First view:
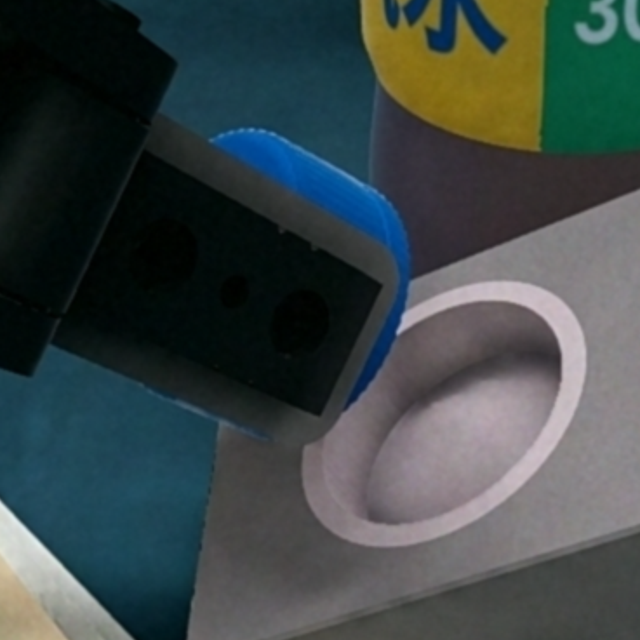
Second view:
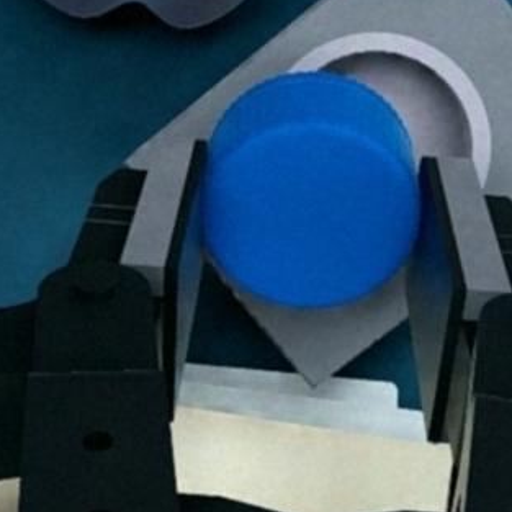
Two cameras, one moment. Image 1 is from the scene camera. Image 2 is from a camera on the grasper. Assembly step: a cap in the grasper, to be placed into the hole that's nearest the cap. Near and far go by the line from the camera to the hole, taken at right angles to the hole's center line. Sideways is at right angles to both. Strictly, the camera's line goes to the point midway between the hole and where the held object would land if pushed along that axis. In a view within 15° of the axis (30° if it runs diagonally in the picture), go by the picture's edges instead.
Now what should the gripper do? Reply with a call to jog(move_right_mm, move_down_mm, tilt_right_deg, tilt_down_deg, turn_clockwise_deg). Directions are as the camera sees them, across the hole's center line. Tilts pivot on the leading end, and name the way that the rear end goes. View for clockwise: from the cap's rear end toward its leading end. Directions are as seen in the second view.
jog(10.5, -0.4, 0, -19, 0)
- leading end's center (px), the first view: [310, 311]
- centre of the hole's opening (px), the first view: [438, 408]
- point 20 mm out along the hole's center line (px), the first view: [345, 298]
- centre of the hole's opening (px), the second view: [373, 150]
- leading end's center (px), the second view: [309, 166]
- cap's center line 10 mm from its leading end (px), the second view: [310, 198]
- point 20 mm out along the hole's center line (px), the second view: [382, 168]
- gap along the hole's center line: 15 mm
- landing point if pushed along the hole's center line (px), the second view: [308, 152]
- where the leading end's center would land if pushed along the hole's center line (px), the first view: [379, 390]
